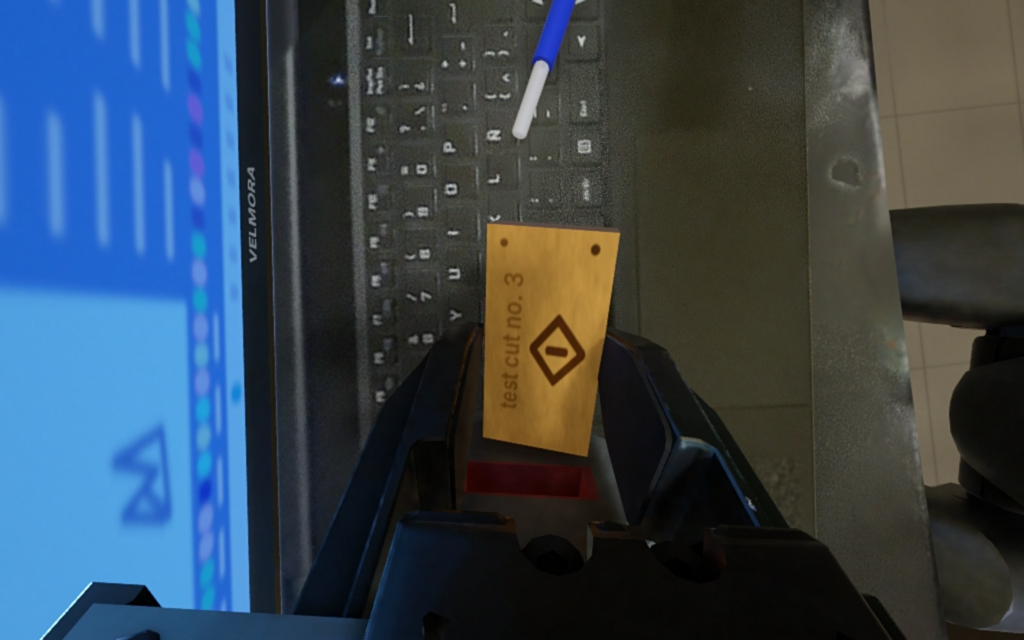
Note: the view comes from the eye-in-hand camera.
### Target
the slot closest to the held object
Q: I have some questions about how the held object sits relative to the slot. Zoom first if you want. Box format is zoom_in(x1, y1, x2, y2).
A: zoom_in(330, 110, 720, 500)
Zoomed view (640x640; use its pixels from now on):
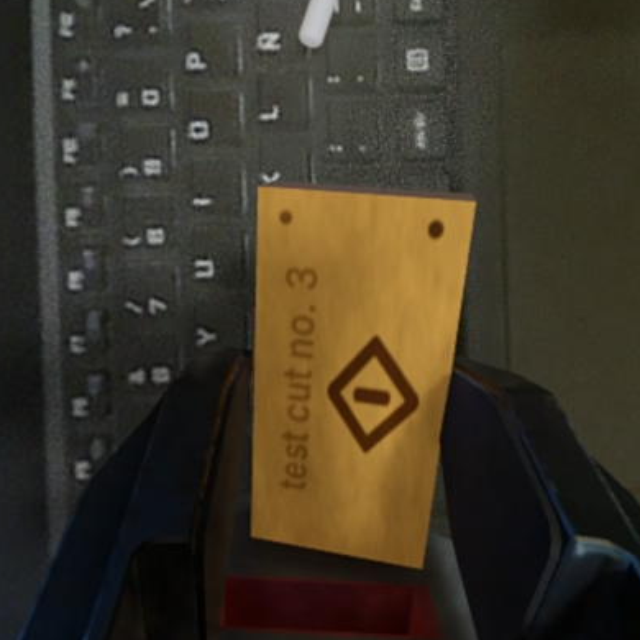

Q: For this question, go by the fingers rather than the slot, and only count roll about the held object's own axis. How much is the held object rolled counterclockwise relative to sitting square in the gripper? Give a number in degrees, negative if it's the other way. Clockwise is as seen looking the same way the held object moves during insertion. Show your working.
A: Across its leading end, its midline runs from (257, 524) to (422, 553)
Square in the fingers, that would run from (254, 534) to (421, 542)
So it's rolled about 11° clockwise
Final answer: -11

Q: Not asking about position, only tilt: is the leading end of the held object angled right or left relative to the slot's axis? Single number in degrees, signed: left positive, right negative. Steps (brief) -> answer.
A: Leading end at (337, 538)
50 mm back along its center line: (358, 299)
If it were straight, that would be at (361, 298)
The difference has a component of 2.8 px left
At about 5.91 px/mm, that's 2.8 / 5.91 = 0.5 mm
Its rear end leans asin(0.5 / 50) = 1° that way, so its leading end points right
Final answer: -1

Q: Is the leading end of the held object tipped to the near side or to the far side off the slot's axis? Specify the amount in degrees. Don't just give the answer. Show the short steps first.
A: If it were straight, the held object would be seen about 52° from end-on
It's seen about 51° from end-on
Its rear end leans 52 - 51 = 1° to the near side, so its leading end points to the far side
Final answer: Far side, 1°

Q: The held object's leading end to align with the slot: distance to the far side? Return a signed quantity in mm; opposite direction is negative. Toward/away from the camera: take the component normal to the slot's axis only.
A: -14.9

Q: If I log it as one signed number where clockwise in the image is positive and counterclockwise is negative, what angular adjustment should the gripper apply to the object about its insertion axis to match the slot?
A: -11°

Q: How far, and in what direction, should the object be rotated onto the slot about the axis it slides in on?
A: 11 degrees counterclockwise

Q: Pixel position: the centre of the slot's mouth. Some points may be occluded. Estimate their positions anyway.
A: (321, 605)

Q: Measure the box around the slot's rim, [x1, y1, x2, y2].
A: [216, 577, 426, 636]

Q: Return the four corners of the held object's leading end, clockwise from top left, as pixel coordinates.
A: (262, 510), (422, 538), (422, 569), (251, 538)

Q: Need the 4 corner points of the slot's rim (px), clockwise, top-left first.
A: (225, 577), (415, 587), (426, 636), (216, 625)

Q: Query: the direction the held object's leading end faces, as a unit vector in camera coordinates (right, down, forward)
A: [-0.04, 0.93, 0.37]

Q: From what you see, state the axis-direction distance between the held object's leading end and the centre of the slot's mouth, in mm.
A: 3.3 mm

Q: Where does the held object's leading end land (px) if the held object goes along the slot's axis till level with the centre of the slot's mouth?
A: (336, 551)
